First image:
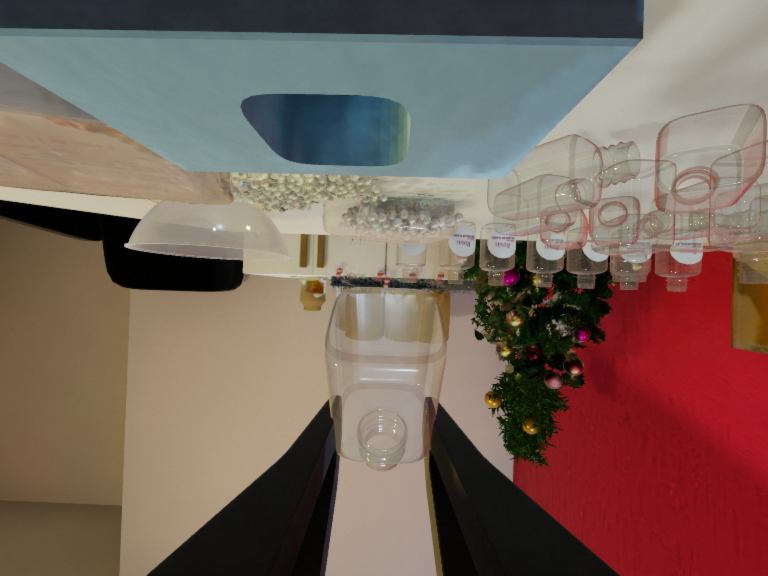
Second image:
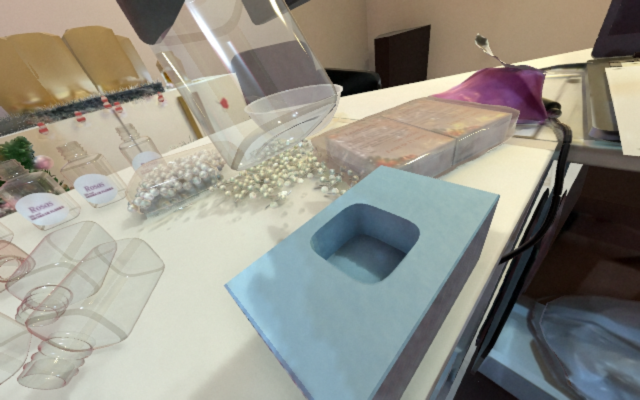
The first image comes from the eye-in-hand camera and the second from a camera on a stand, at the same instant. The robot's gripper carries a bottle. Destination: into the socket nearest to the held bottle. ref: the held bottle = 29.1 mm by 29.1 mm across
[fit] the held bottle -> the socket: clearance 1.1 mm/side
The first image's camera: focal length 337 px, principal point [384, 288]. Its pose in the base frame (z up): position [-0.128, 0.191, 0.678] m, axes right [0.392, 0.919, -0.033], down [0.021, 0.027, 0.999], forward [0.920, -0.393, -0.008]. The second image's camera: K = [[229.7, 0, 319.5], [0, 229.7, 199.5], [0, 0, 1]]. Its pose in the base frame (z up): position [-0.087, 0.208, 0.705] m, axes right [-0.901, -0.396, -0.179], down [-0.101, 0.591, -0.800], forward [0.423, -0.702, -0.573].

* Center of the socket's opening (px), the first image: [334, 137]
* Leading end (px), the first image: [386, 315]
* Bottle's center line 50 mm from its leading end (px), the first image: [382, 435]
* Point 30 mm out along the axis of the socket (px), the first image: [329, 281]
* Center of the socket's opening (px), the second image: [363, 235]
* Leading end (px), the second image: [286, 141]
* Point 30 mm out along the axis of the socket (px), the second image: [355, 157]
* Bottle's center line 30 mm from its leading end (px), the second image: [221, 38]
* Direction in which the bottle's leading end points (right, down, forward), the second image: [0.53, 0.84, 0.10]
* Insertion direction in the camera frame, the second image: [0.18, 0.80, 0.57]
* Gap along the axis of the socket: 37.6 mm
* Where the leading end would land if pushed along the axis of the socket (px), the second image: [313, 240]
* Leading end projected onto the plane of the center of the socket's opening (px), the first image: [391, 162]
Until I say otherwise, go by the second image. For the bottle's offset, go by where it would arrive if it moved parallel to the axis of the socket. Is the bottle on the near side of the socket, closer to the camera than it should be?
No
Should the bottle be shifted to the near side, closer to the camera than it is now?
Yes
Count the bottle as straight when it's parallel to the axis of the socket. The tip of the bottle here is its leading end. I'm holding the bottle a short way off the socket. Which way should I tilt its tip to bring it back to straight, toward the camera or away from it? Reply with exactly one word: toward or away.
away
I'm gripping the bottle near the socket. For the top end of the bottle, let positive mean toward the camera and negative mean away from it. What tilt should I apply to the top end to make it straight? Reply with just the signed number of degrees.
28
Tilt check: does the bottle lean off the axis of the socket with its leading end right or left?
Right
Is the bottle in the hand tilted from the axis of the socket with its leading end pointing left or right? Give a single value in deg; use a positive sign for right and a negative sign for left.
21
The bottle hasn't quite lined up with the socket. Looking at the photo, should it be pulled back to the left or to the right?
It should be pulled back to the right.
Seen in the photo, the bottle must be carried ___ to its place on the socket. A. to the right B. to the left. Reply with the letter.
A
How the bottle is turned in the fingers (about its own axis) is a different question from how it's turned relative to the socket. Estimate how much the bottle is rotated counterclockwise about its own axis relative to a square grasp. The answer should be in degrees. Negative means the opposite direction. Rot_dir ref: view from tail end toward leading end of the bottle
1
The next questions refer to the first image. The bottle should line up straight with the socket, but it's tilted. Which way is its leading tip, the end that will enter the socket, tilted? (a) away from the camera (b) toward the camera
b
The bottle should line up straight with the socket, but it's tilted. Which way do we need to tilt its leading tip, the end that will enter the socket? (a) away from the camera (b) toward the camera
a
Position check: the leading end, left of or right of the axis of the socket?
Right
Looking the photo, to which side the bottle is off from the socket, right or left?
Right
